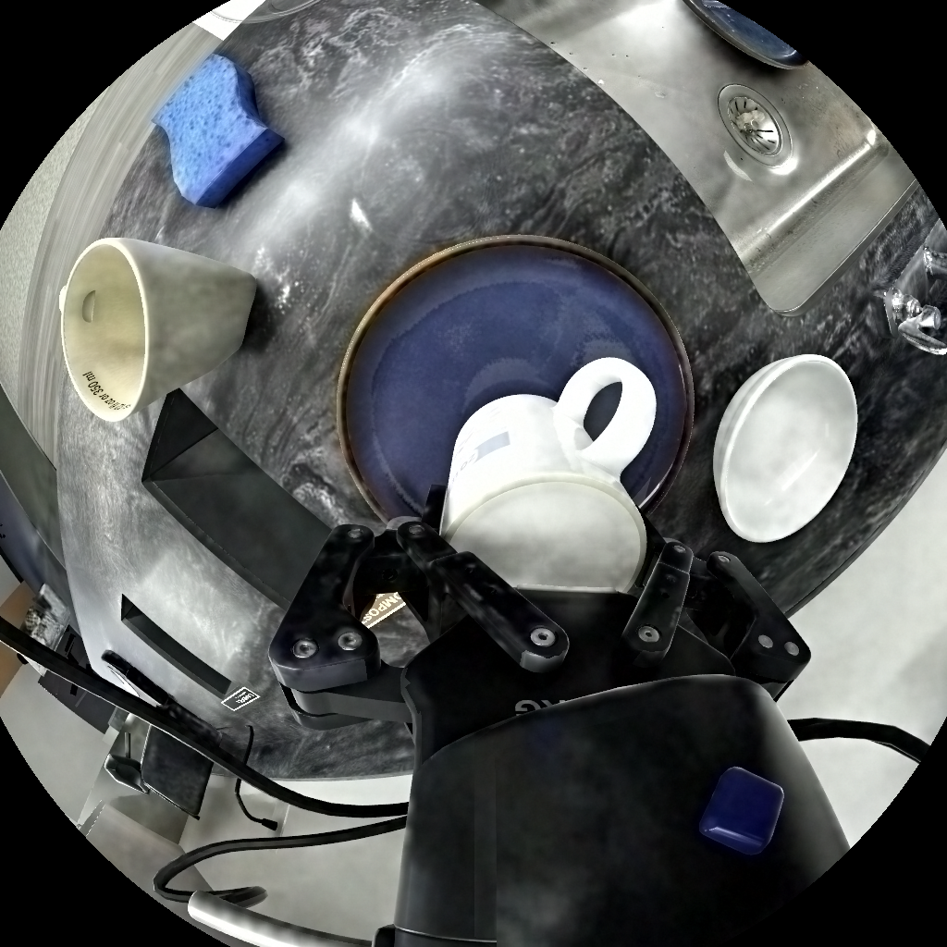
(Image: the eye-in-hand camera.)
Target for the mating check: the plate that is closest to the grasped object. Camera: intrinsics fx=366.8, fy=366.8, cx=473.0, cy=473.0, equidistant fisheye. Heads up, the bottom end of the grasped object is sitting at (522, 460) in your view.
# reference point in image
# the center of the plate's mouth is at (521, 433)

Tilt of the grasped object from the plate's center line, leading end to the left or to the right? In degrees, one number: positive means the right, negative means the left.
-1

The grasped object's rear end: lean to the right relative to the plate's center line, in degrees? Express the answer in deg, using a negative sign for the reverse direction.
1

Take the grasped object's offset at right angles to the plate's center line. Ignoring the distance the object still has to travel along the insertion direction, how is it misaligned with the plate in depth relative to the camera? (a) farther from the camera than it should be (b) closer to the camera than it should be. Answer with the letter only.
a

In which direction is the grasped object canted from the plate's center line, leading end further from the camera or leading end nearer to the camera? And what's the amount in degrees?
0°
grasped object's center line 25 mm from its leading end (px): (526, 480)
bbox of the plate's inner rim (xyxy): [342, 241, 689, 572]
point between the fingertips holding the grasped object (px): (532, 504)
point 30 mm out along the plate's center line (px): (526, 455)
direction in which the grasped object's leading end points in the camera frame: [0.02, -0.46, 0.89]
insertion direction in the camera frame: [0.04, -0.47, 0.88]
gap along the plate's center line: 1 mm
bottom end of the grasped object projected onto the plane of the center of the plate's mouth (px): (521, 459)
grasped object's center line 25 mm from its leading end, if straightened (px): (525, 480)
